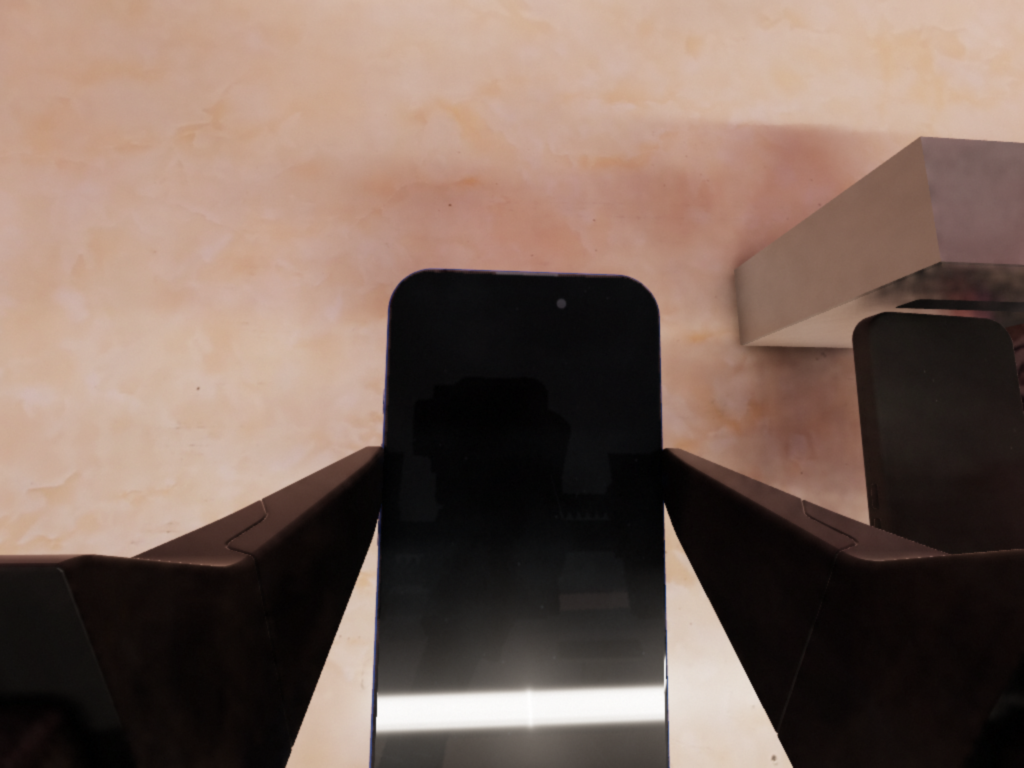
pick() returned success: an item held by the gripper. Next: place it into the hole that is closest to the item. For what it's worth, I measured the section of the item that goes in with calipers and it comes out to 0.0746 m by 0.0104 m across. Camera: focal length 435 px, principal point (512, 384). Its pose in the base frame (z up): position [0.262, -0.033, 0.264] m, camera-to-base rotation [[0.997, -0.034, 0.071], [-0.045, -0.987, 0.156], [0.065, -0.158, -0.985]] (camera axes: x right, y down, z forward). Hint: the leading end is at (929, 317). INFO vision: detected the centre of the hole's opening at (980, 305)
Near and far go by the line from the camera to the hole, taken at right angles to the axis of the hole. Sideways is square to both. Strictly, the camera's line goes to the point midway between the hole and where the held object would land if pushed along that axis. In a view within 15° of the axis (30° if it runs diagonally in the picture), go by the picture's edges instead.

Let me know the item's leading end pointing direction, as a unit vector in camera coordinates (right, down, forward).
[0.03, -0.99, 0.15]
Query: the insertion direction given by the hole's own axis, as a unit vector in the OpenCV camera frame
[0.00, -0.99, 0.16]
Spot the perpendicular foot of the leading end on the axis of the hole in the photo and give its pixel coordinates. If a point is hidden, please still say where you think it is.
(982, 316)
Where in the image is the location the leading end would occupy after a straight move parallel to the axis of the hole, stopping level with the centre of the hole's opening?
(927, 307)
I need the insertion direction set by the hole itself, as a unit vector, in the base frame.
[0.05, 1.00, 0.00]
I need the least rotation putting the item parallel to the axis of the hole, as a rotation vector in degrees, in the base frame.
[0, 0, 1]
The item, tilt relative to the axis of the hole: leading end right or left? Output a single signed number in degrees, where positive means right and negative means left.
1.2
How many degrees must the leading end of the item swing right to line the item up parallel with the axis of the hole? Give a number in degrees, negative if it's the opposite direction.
-1.2
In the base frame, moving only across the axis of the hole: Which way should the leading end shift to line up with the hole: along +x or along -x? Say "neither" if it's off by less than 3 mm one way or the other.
+x
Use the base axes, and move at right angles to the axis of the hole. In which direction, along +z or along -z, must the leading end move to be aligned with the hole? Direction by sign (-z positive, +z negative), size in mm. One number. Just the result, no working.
-3
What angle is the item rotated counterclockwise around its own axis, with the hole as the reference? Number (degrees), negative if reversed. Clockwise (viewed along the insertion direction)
-1.7
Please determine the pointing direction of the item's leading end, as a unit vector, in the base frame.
[0.07, 1.00, 0.01]
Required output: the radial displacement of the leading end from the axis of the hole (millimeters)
23 mm
